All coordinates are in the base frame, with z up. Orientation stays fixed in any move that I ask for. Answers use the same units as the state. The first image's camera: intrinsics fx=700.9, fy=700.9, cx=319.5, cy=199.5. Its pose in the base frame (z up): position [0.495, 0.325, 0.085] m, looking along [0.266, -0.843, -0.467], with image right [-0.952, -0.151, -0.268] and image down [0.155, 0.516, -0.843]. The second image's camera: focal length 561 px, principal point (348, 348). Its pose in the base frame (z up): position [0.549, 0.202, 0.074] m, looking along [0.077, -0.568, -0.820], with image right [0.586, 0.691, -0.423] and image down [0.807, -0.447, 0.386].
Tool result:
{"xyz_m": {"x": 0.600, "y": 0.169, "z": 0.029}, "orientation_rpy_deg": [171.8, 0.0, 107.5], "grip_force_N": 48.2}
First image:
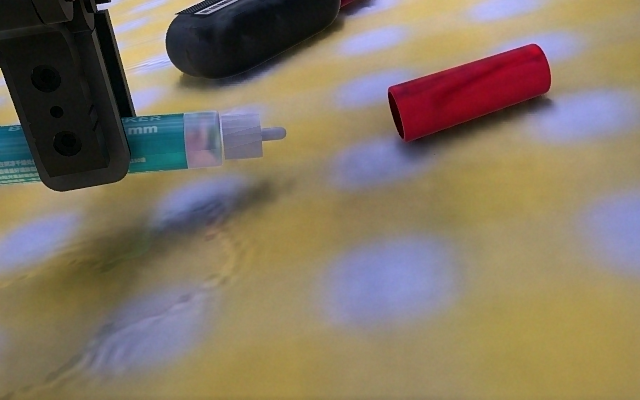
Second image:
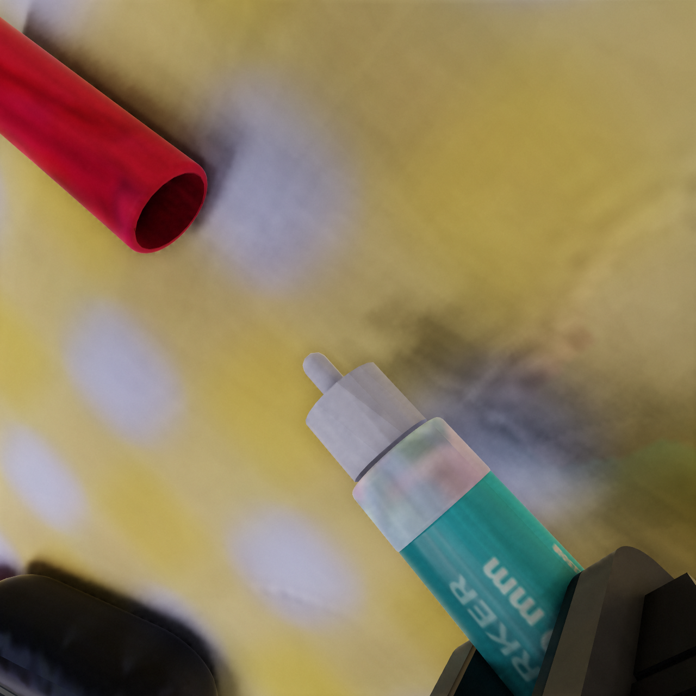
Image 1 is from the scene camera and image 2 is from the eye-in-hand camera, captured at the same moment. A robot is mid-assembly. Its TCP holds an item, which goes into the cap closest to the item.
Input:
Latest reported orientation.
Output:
[171.8, 0.0, 107.5]
